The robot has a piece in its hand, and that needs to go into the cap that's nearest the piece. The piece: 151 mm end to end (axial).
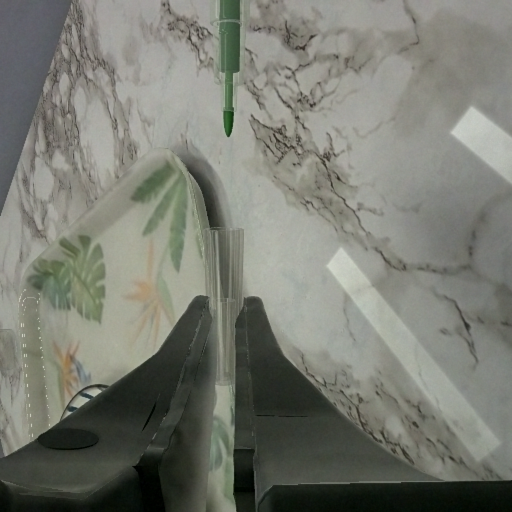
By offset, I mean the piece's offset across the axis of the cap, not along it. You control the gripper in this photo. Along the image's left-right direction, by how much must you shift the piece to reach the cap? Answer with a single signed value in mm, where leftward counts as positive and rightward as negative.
+1.1 mm
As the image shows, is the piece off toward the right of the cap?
Yes
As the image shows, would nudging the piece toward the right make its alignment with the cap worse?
Yes
